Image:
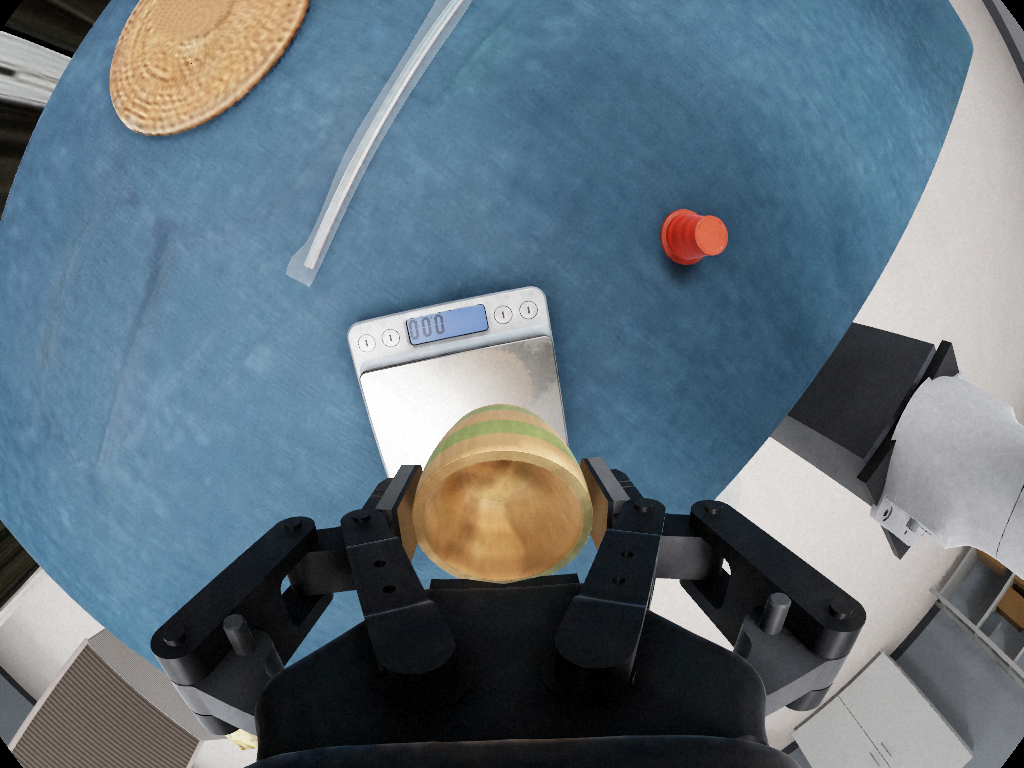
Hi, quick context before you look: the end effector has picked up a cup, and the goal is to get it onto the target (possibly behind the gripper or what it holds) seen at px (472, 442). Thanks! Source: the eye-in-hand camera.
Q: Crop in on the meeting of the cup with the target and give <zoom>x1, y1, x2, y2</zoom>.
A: <zoom>250, 140, 670, 560</zoom>
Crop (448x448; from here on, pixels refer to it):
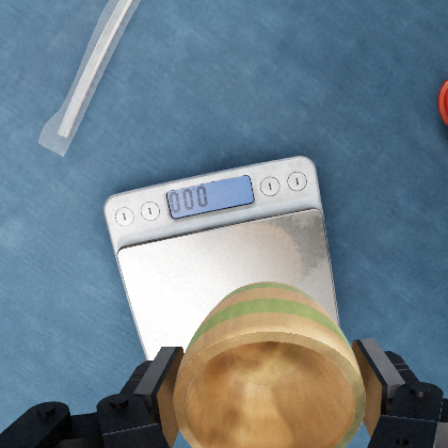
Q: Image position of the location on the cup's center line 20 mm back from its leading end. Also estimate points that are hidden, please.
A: [268, 366]
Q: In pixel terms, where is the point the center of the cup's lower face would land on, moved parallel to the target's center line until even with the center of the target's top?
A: [260, 294]
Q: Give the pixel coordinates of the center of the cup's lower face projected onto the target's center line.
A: [239, 369]
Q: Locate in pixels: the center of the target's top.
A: [237, 323]
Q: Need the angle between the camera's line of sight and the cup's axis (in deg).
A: 31
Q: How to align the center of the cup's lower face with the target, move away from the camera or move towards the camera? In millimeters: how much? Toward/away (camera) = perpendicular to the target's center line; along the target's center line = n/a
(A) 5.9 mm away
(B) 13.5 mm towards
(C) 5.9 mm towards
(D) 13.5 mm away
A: D
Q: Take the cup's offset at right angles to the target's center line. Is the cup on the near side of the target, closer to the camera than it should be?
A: Yes
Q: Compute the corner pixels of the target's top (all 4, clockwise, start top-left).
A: [113, 248], [322, 206], [347, 384], [167, 418]
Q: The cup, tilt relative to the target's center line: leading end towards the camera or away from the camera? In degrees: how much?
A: 5° towards
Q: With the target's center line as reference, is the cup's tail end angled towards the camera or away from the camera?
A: away
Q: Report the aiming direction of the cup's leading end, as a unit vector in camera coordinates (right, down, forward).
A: [-0.04, -0.37, 0.93]
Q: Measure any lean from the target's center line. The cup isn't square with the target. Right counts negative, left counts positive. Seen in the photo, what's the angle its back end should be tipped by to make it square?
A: -4°
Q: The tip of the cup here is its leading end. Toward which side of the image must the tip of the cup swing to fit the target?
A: Left
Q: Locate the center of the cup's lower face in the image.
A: [267, 336]
